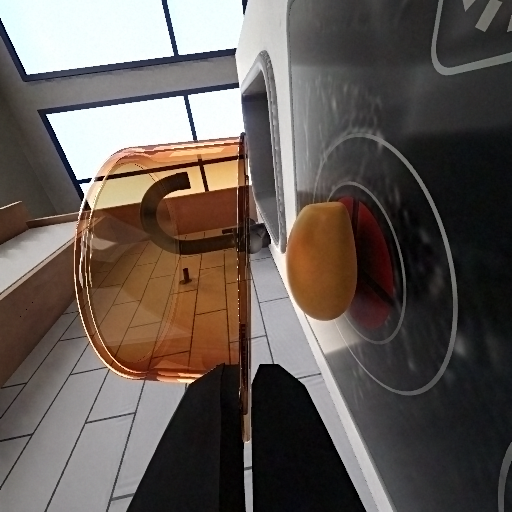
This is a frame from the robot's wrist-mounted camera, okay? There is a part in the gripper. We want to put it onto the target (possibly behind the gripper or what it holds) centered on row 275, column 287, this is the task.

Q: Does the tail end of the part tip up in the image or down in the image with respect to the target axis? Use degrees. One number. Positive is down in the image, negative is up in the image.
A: -9.3
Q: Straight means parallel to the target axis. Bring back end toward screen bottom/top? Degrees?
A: Toward screen bottom, 9.3°
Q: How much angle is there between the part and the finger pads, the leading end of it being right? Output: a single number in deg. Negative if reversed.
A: +89.9
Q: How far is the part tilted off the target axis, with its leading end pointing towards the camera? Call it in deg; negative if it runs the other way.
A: +2.0
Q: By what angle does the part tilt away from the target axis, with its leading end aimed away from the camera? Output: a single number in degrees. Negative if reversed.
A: -2.0
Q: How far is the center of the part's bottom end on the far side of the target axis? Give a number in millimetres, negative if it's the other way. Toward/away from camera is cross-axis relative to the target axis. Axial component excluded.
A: -2
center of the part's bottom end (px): (249, 260)
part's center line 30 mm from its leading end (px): (168, 261)
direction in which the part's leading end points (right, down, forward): [1.00, -0.02, 0.01]
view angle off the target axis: 80.1°
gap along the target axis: 13 mm
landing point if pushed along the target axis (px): (284, 253)
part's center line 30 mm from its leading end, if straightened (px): (168, 274)
